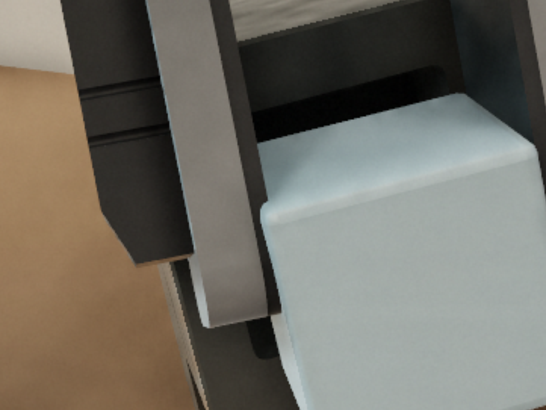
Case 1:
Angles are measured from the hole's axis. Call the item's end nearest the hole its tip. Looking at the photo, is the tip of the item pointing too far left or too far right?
It's pointing too far right.
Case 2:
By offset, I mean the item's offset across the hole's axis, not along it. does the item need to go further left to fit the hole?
yes
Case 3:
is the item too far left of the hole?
no
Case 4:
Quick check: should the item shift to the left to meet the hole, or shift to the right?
It should shift to the left.
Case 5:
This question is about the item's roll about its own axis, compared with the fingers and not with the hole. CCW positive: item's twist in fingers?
+4.8°
